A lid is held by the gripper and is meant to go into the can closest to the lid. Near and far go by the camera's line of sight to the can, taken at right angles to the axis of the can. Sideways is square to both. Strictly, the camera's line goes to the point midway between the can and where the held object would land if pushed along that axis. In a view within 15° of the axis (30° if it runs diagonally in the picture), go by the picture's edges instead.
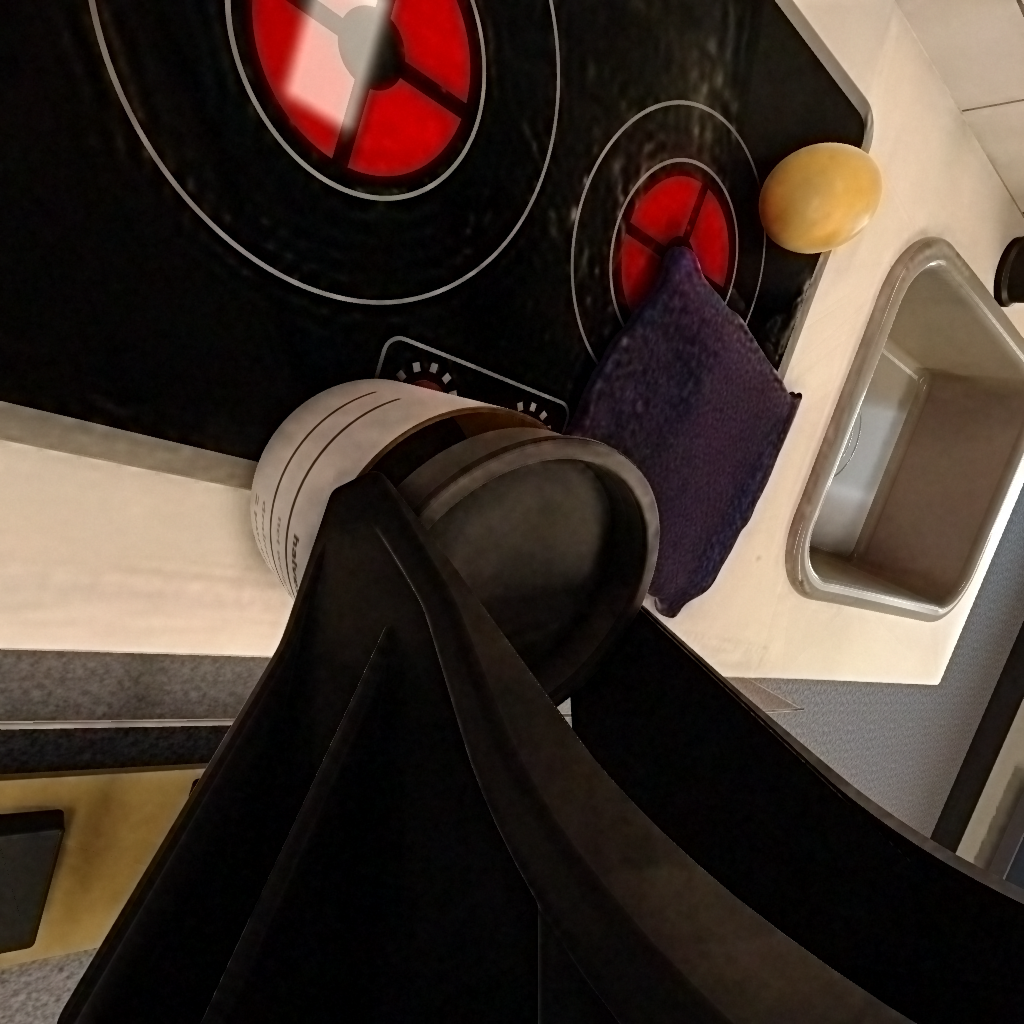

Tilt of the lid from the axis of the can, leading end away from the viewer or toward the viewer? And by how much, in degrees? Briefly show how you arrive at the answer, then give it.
If it were straight, the lid would be seen about 40° from end-on
It's seen about 46° from end-on
Its tail end leans 46 - 40 = 6° away from the viewer, so its leading end points toward the viewer
Final answer: Toward, 6 degrees
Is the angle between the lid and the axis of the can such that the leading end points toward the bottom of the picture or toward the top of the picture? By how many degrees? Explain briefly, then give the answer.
Leading end at (490, 572)
10 mm back along its center line: (518, 599)
If it were straight, that would be at (519, 591)
The difference has a component of 8.0 px toward the bottom of the picture
At about 5.42 px/mm, that's 8.0 / 5.42 = 1.5 mm
Its tail end leans asin(1.5 / 10) = 9° that way, so its leading end points toward the top of the picture
Final answer: Up, 9 degrees
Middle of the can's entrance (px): (471, 563)
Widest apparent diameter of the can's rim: 308 px
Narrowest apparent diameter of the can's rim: 240 px
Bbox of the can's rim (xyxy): [323, 412, 586, 702]
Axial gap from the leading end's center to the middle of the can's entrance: 6.4 mm
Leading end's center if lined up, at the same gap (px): (488, 574)
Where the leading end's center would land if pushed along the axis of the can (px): (473, 561)
